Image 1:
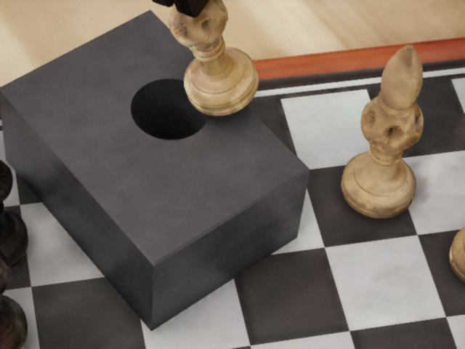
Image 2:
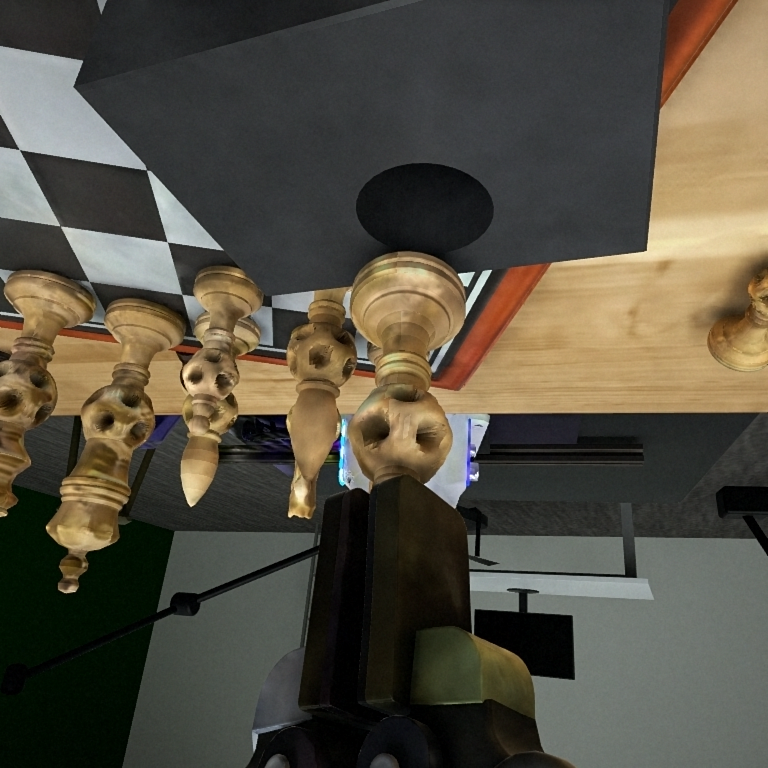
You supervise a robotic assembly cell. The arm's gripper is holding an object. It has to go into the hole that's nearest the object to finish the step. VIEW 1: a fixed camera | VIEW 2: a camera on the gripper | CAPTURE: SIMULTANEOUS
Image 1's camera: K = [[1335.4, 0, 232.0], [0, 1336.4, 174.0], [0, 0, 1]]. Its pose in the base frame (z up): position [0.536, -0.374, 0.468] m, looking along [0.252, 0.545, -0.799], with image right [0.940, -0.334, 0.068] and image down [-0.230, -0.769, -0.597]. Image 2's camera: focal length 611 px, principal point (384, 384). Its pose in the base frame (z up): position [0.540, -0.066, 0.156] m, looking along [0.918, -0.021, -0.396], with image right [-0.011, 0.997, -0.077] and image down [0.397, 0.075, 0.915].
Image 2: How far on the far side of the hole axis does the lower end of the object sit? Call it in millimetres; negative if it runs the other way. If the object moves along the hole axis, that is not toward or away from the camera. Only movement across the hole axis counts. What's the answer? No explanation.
20.5
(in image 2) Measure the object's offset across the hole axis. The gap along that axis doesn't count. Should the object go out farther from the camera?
No
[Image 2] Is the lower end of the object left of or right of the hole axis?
left
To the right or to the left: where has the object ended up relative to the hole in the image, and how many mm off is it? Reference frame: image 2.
To the left, 2.4 mm
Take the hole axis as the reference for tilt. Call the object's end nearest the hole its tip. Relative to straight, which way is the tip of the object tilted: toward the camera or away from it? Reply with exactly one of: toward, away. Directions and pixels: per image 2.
away
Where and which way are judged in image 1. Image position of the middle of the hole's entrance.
(170, 108)
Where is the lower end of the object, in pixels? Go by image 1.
(223, 86)
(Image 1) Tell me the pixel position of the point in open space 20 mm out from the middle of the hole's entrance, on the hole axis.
(172, 74)
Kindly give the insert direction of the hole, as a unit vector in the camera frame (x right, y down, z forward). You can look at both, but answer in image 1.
[-0.07, 0.60, 0.80]
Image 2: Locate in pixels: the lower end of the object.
(408, 295)
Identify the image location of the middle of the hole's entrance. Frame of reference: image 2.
(424, 213)
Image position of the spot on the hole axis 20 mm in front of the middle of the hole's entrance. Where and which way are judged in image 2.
(419, 289)
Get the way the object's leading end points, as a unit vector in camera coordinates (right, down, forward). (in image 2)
[0.08, -0.76, 0.64]
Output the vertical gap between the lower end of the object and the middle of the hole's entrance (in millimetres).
8.9 mm
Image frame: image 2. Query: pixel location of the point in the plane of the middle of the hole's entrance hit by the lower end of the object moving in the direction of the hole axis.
(410, 265)
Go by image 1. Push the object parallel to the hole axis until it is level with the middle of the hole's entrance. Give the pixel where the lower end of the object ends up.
(221, 101)
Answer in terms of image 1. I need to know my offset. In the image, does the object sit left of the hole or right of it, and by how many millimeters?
Right of it, 19.8 mm
